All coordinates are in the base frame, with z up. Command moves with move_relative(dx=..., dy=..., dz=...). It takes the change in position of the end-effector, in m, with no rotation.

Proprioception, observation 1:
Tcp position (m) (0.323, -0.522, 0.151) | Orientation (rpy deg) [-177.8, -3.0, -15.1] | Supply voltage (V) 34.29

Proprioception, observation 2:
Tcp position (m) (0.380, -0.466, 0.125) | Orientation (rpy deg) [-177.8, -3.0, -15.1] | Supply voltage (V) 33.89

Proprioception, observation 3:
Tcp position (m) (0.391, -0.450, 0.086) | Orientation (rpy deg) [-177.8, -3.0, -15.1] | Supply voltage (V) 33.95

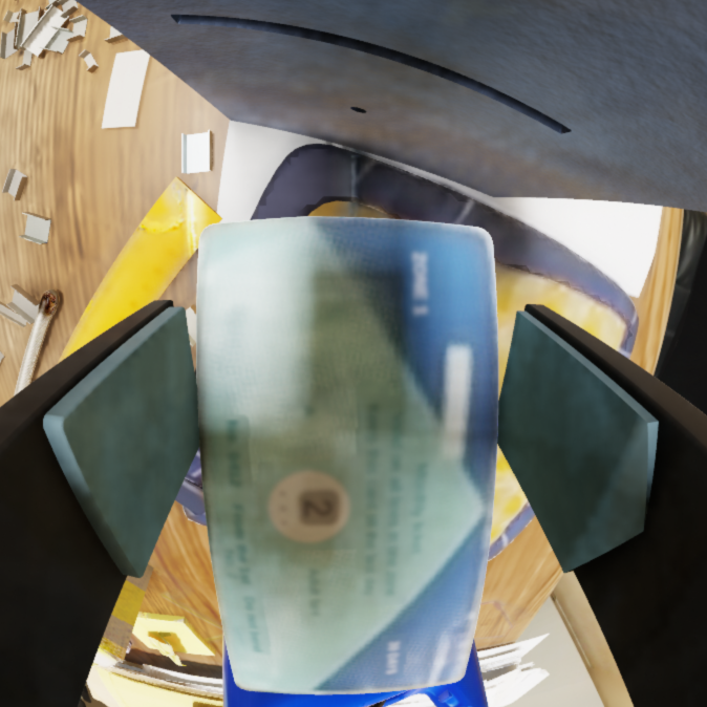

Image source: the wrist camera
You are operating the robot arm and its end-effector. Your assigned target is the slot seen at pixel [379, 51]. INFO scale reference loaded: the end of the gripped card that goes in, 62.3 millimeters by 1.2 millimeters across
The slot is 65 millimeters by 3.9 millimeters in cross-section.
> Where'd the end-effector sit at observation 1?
(0.323, -0.522, 0.151)
